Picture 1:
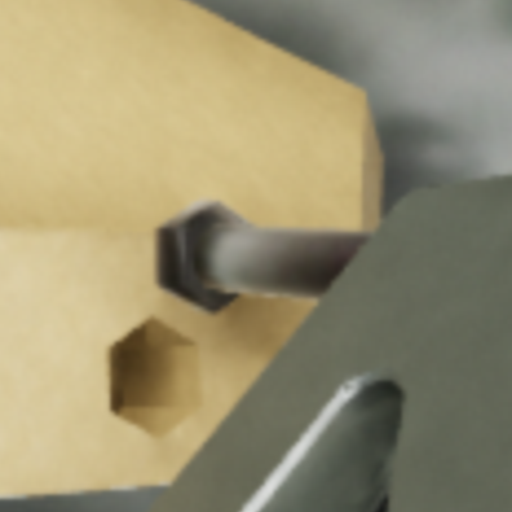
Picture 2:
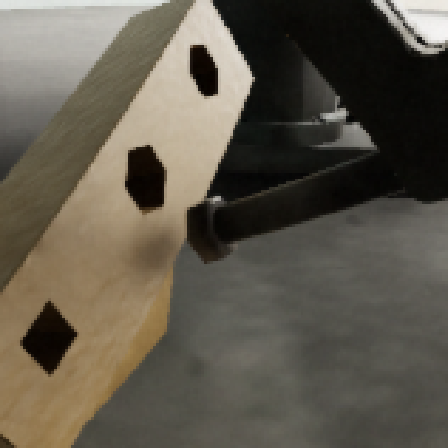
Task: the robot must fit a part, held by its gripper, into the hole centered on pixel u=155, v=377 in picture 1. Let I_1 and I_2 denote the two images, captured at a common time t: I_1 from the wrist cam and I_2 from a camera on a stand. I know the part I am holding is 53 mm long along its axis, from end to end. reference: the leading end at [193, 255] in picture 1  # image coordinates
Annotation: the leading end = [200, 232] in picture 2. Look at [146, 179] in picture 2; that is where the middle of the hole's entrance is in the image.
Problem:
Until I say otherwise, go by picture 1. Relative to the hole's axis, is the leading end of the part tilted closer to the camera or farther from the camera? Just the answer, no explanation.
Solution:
Farther
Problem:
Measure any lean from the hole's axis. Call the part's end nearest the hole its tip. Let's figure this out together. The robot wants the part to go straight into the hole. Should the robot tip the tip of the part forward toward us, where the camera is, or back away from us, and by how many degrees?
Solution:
Forward toward us, 5 degrees.
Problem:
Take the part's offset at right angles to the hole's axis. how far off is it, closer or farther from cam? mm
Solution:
farther, 1.8 mm
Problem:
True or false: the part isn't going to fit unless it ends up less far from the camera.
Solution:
True
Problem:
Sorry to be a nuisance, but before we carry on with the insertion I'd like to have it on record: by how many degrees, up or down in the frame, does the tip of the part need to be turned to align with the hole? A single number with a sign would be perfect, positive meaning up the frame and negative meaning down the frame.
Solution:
-7°
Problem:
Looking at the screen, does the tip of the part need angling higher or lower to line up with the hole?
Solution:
Lower
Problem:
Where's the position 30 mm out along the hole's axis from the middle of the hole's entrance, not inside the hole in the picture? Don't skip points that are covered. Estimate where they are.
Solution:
[406, 364]
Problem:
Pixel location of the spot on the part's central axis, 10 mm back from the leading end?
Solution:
[263, 260]
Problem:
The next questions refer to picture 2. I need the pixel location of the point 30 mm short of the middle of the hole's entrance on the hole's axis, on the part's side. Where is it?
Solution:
[348, 138]
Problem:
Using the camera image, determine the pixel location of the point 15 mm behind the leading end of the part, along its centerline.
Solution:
[291, 204]
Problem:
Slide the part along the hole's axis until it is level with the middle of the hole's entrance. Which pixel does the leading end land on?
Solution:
[175, 235]
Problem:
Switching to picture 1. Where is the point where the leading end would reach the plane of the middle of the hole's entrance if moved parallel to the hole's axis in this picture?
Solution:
[161, 259]
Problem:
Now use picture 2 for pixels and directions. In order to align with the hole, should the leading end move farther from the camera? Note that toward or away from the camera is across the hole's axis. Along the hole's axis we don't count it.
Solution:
No
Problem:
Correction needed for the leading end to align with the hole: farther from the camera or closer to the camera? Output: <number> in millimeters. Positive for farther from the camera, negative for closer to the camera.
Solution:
-5.4
